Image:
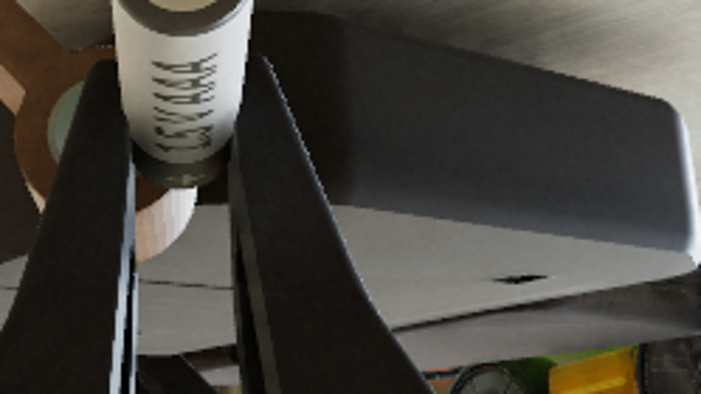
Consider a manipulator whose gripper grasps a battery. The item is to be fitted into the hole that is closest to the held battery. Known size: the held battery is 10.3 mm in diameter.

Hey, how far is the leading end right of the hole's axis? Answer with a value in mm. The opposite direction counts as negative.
10

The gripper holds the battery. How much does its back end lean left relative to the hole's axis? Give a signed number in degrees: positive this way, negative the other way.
-1

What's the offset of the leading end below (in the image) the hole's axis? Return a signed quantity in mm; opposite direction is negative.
10

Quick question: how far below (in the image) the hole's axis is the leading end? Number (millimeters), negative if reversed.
10

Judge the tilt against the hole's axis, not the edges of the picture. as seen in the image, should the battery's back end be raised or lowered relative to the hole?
it should be lowered.

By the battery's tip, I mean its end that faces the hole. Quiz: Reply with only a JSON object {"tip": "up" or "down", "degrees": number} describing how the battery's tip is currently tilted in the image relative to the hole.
{"tip": "down", "degrees": 3}
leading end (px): (180, 143)
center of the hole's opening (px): (104, 131)
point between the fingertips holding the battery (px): (179, 90)
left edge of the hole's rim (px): (55, 130)
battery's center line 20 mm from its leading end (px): (181, 75)
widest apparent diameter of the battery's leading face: 105 px
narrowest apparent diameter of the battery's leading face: 100 px
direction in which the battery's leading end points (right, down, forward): [-0.09, 0.37, 0.93]
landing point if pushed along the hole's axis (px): (184, 214)
